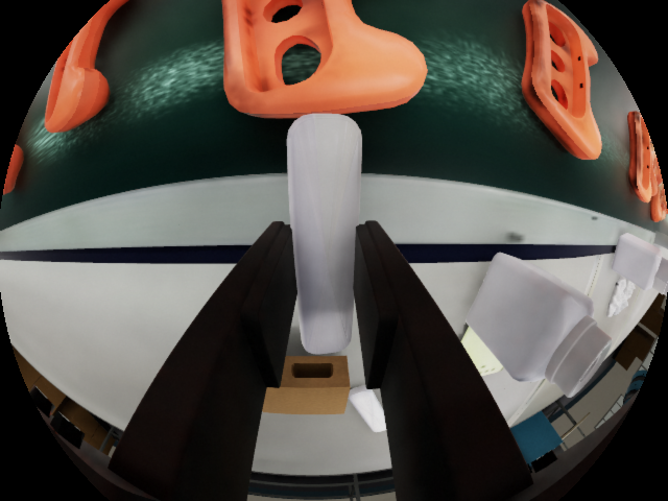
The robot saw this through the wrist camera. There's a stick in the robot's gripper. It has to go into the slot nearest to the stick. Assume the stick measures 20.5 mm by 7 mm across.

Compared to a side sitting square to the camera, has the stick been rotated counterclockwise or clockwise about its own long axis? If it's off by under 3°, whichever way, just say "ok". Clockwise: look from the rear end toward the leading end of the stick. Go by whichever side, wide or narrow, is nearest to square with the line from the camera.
Counterclockwise
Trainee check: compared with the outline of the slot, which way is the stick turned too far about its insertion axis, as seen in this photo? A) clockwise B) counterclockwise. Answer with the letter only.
B
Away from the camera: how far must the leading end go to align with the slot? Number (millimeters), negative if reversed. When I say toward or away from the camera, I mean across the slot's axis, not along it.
+4.9
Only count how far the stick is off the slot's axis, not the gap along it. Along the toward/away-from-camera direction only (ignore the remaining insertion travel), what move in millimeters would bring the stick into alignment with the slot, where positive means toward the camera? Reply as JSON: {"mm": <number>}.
{"mm": -4.9}
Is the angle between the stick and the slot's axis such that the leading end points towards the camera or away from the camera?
Towards
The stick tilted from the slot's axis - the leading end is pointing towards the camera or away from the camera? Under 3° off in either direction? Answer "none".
Towards
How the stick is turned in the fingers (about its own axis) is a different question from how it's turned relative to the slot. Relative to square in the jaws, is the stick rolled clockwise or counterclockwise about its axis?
Counterclockwise
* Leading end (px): (326, 349)
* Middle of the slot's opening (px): (312, 370)
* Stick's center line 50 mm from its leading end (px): (325, 241)
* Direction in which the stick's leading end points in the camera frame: [-0.01, 0.90, 0.44]
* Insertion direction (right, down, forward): [-0.02, 0.84, 0.55]
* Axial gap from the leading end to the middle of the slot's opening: 29.3 mm
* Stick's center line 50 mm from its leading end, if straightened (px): (327, 252)
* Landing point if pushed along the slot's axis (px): (326, 377)
